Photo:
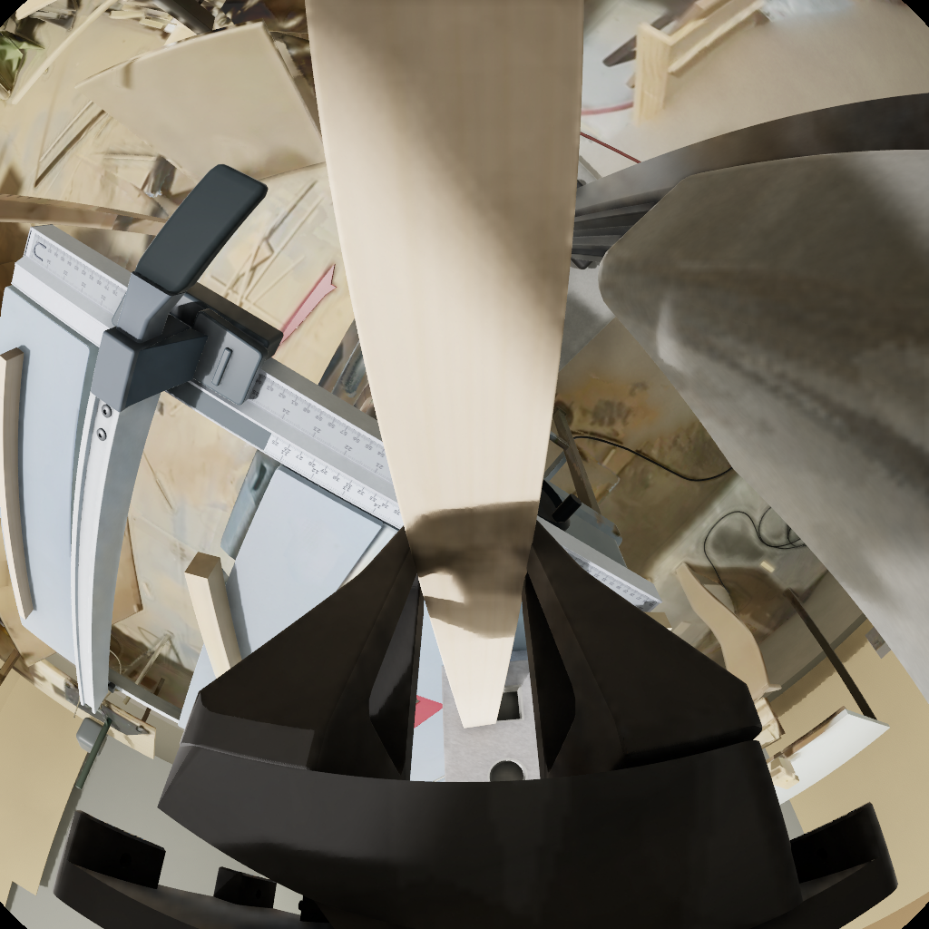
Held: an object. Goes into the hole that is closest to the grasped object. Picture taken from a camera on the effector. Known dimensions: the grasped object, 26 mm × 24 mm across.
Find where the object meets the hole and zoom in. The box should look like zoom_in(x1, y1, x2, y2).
zoom_in(400, 630, 560, 790)
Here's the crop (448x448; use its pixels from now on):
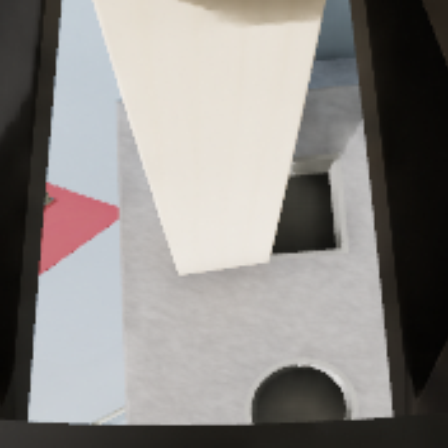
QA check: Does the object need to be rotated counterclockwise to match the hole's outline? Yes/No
No
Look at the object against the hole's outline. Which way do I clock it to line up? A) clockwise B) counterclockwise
A
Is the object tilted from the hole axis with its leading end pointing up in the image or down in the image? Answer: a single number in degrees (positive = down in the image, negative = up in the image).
1
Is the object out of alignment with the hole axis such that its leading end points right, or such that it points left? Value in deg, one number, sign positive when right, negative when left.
-1
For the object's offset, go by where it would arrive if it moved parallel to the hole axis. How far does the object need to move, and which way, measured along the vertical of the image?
6.3 mm toward the top
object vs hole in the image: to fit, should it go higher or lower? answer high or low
high
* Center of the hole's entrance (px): [286, 207]
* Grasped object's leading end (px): [217, 230]
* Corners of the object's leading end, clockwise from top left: [166, 197], [255, 184], [269, 261], [178, 275]
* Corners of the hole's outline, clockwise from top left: [231, 166], [334, 158], [342, 248], [237, 257]
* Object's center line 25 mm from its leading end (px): [216, 216]
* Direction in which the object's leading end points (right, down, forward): [0.04, 0.66, 0.75]
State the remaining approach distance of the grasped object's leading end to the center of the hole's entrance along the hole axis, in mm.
Can't tell exactly from nearly end-on: about 0 to 25 mm. A look from the side would help.
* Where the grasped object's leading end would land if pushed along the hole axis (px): [217, 230]
